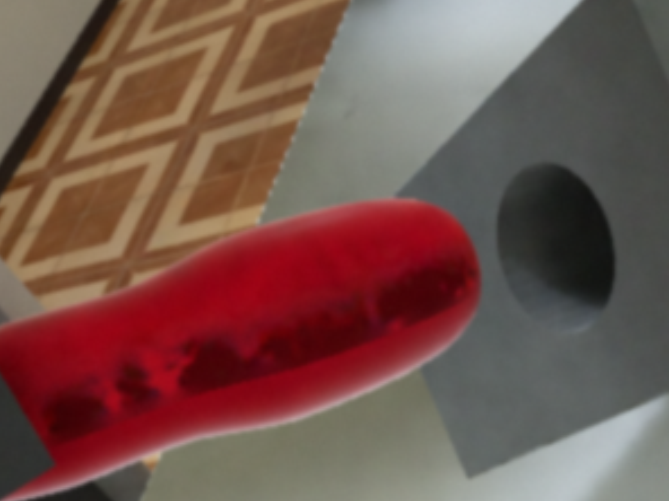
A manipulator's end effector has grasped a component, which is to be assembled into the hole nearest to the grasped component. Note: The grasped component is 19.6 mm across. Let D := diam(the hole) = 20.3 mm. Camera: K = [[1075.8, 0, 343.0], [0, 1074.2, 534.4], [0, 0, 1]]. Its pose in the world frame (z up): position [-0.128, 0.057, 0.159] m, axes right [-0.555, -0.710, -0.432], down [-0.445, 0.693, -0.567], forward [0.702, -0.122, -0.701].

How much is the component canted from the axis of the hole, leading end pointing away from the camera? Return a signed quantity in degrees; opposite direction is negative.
-1
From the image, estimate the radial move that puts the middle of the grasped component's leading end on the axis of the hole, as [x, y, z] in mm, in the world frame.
[0.7, 1.2, -2.3]
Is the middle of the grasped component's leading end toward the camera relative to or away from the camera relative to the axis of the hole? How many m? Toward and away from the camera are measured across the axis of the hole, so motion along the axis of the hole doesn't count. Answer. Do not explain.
0.0018 m toward
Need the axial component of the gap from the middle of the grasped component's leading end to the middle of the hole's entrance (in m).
0.0152
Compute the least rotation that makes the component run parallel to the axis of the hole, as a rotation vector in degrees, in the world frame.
[1, 0, 1]
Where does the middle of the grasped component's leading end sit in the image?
(456, 263)
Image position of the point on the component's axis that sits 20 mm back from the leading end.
(303, 315)
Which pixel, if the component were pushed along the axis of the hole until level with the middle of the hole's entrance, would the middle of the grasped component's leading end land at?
(557, 230)
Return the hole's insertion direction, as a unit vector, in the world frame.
[0.00, -0.89, -0.45]
